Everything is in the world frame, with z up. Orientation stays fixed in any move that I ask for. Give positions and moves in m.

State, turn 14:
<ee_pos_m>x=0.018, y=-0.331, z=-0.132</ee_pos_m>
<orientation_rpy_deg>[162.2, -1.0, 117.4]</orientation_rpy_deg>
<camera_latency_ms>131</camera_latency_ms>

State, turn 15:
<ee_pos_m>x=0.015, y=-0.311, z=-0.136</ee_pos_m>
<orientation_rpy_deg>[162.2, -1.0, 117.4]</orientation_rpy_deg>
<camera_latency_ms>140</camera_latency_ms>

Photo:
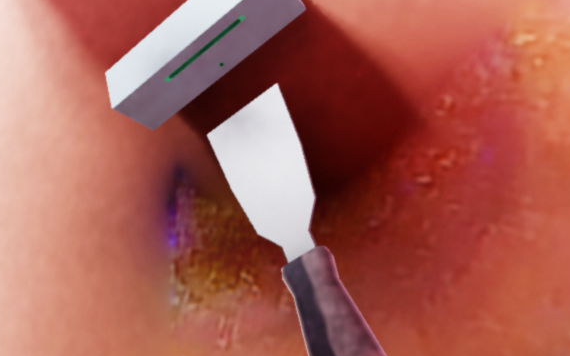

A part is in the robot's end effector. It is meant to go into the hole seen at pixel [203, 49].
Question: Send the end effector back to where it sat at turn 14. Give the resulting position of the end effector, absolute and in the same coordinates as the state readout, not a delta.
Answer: x=0.018, y=-0.331, z=-0.132
